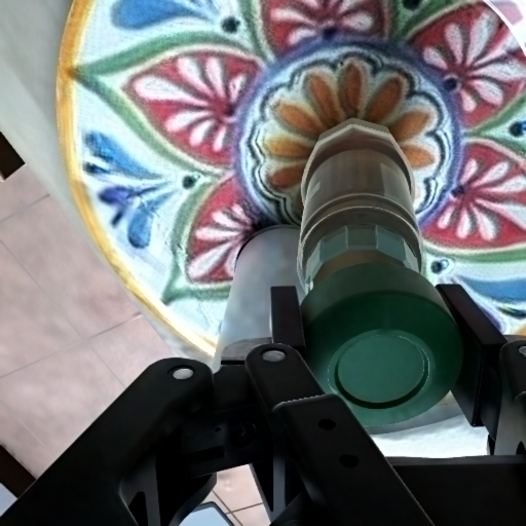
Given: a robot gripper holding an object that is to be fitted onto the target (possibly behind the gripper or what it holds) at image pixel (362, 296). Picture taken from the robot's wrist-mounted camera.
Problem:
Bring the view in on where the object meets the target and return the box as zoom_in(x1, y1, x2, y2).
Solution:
zoom_in(250, 130, 520, 400)
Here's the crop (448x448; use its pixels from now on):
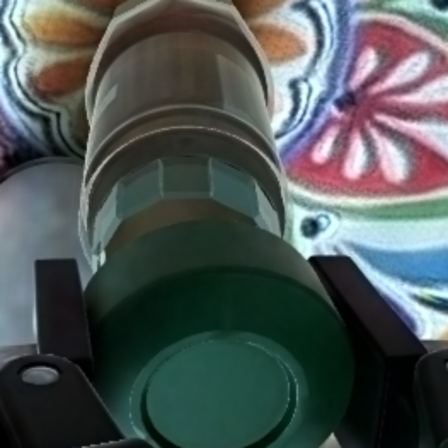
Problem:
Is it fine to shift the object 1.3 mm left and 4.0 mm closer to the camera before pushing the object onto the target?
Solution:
Not yet. That move goes the wrong way. Swing the object's rear end 6.2° left, pivoting on its leading end. Move the object 1.3 mm left and 4.0 mm farther from the camera. Then guide it straight on.
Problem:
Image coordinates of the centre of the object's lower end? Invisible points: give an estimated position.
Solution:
[199, 328]
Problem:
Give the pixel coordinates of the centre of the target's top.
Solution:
[187, 275]
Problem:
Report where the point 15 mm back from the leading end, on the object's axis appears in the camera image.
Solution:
[214, 388]
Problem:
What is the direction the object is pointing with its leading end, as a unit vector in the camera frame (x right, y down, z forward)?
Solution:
[0.00, -0.48, 0.88]
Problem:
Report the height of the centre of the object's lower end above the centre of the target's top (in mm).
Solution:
21.3 mm
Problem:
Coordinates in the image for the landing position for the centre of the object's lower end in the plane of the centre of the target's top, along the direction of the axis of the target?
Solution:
[194, 256]
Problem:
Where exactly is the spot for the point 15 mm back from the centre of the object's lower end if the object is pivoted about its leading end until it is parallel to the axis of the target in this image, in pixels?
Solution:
[203, 390]
